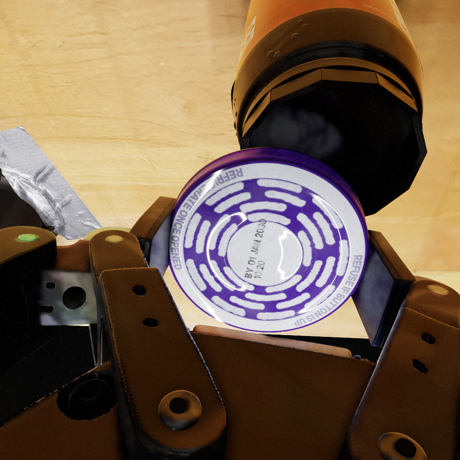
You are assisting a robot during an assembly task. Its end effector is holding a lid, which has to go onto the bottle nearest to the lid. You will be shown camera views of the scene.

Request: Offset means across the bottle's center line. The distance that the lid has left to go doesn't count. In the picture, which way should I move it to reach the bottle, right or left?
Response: right
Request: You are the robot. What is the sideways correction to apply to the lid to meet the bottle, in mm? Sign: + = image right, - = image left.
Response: +21.3 mm
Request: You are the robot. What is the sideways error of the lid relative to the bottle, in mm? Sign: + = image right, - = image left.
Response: -21.3 mm
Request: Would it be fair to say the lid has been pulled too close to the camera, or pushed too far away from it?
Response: pushed
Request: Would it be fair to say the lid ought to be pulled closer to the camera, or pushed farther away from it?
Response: pulled
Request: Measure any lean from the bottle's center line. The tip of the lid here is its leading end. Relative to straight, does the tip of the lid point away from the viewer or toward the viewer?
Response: away
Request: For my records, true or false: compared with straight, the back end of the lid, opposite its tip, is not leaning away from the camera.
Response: True
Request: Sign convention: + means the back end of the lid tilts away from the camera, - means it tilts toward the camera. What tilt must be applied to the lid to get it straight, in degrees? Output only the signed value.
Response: +21
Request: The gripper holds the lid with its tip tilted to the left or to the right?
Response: The tip is tilted to the left.
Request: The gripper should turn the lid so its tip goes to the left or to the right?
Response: So the tip goes to the right.
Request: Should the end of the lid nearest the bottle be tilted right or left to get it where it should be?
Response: right
